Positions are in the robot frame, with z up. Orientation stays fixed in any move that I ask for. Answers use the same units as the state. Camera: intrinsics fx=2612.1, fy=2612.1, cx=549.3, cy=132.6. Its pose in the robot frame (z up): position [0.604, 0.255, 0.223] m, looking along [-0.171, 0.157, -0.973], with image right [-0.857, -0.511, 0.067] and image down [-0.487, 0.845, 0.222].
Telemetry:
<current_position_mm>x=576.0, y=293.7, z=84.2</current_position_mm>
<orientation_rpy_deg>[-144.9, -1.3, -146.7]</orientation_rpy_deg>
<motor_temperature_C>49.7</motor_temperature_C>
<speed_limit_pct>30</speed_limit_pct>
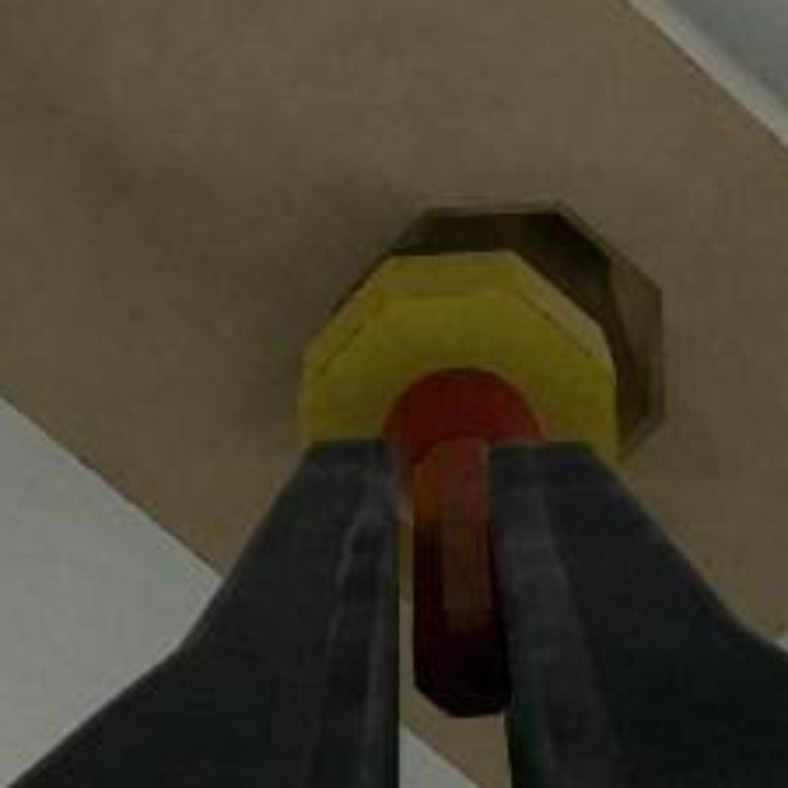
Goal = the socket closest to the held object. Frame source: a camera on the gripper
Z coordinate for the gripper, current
84.2

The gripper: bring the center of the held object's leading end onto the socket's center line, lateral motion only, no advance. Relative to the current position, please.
x=-4.5, y=0.5, z=0.0
